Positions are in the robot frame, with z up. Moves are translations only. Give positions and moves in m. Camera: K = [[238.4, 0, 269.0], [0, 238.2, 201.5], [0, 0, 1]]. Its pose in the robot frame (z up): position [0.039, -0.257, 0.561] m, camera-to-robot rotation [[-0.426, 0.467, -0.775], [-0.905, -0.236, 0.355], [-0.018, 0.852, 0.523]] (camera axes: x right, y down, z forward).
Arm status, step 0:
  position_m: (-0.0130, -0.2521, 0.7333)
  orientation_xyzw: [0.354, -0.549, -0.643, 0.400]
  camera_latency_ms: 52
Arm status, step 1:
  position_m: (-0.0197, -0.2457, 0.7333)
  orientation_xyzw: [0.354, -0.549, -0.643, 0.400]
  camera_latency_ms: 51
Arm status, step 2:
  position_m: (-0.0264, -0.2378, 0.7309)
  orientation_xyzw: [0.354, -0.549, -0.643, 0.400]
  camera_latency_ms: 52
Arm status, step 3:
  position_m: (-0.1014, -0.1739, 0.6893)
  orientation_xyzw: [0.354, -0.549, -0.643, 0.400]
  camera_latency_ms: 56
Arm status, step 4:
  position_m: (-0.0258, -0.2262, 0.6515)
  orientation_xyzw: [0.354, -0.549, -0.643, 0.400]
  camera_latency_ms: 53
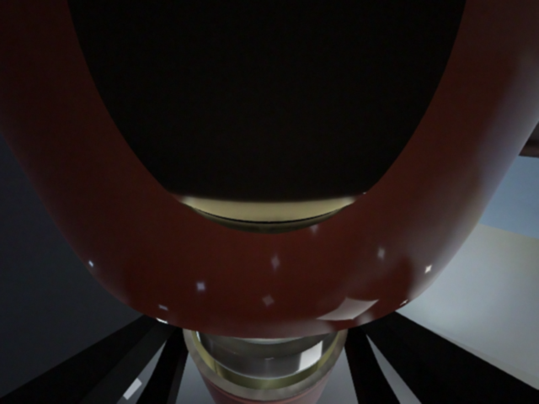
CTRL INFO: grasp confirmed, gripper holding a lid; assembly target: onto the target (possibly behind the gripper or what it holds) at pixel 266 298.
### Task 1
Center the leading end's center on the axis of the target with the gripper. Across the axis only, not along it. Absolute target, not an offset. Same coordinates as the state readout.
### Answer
(-0.0203, -0.2292, 0.6515)
